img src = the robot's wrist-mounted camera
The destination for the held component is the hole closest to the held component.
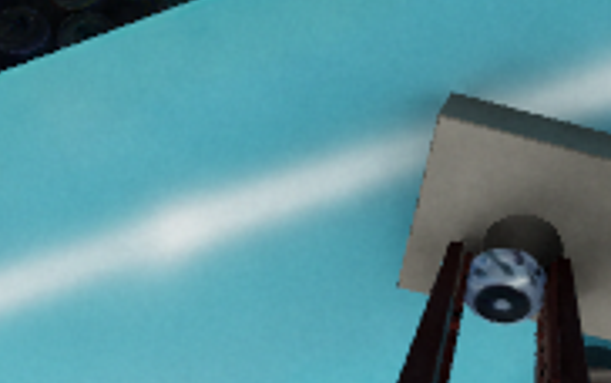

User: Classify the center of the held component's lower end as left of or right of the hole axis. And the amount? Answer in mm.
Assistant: 4 mm left
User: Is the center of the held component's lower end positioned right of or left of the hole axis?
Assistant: left
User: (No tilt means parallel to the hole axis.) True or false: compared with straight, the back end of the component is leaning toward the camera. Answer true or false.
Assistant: false
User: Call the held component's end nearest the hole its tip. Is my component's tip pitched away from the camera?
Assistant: No.
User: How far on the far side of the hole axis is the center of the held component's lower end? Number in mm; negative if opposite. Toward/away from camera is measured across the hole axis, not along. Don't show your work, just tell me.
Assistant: 4
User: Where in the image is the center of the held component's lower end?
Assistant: [507, 269]
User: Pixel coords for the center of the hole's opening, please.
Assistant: [522, 250]
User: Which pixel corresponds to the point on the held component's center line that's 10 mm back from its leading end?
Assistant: [503, 299]
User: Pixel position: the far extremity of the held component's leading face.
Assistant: [503, 292]
